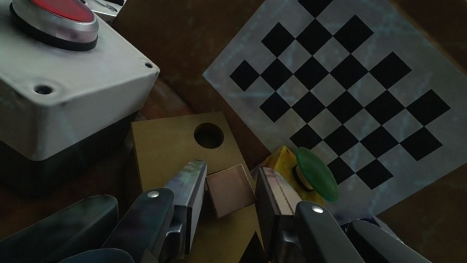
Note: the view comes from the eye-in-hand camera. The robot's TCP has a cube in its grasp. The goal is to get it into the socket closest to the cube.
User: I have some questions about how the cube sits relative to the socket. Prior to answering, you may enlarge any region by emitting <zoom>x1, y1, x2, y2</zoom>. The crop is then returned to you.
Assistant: <zoom>160, 130, 280, 250</zoom>
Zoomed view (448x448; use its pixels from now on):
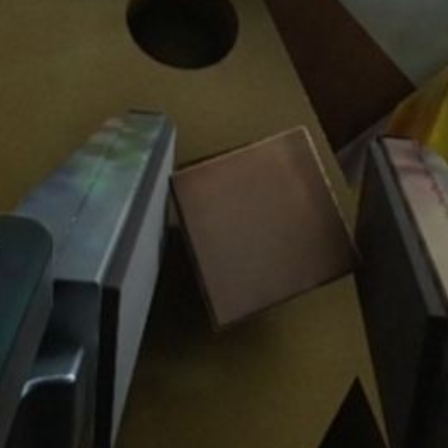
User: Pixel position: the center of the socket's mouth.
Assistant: x=256, y=207
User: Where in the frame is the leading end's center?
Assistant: x=254, y=240
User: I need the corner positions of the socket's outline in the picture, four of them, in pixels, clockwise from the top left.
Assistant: x=174, y=165, x=288, y=131, x=338, y=249, x=219, y=298
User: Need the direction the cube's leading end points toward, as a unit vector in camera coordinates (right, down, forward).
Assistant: [-0.09, 0.45, 0.89]
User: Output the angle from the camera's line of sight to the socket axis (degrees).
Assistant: 24°
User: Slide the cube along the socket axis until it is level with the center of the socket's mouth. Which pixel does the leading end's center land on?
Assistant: x=247, y=247
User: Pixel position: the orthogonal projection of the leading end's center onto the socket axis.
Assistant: x=264, y=200
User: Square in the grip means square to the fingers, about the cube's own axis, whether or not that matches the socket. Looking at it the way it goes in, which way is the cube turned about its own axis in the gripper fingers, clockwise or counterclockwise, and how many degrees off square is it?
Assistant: 26° counterclockwise
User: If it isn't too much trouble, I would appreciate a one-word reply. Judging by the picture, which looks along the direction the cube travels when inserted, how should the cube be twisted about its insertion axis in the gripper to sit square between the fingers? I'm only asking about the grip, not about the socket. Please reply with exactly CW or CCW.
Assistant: CW
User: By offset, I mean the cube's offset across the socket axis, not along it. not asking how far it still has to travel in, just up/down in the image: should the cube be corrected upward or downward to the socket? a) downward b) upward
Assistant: b
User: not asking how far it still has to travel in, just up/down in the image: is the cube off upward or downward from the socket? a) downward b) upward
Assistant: a
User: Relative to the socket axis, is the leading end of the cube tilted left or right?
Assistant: right
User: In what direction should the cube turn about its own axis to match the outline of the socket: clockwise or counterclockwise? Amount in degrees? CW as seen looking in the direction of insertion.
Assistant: 0°
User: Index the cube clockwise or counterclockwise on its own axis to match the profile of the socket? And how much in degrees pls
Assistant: 0°
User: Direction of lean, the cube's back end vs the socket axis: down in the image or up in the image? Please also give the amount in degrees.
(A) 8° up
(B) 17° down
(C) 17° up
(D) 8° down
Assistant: D
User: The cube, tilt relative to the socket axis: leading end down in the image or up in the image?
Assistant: up
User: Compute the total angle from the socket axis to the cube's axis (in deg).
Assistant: 15°
